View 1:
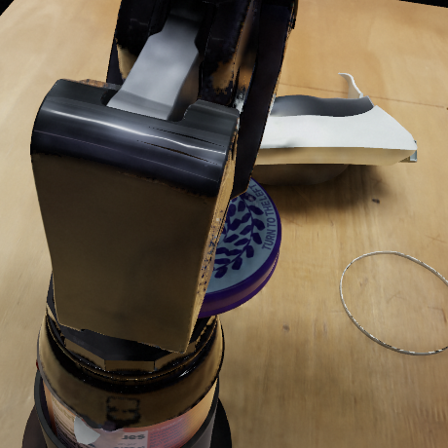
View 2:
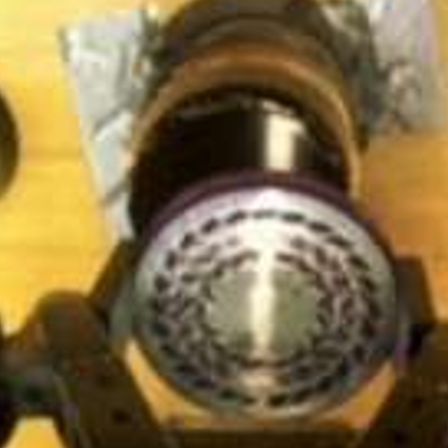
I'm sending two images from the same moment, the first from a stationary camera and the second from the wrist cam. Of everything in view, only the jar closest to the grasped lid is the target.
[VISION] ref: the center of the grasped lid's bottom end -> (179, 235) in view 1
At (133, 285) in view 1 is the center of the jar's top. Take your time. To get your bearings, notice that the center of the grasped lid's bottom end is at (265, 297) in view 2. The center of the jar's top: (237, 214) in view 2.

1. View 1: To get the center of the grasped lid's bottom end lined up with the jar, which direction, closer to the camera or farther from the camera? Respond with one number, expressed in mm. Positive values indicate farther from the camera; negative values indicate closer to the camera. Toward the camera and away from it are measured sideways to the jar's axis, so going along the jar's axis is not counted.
-5.5
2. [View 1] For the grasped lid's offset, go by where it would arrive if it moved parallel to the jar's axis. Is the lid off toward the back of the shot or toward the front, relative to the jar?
Toward the back
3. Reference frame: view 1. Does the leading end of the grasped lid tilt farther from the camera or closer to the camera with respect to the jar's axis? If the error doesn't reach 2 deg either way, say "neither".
neither
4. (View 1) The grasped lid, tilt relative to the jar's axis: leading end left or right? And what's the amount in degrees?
2 deg right
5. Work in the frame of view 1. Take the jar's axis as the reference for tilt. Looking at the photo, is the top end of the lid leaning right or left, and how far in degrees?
Left, 2°
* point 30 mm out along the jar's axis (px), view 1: (135, 227)
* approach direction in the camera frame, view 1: [-0.07, 0.70, 0.71]
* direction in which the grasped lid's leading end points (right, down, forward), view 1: [-0.05, 0.71, 0.70]
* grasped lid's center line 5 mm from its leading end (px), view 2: (264, 306)
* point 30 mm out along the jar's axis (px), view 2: (229, 264)
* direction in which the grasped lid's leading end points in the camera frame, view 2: [-0.01, -0.28, 0.96]
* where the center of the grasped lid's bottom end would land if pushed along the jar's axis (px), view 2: (266, 259)
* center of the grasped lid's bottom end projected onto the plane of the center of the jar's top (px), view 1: (174, 275)
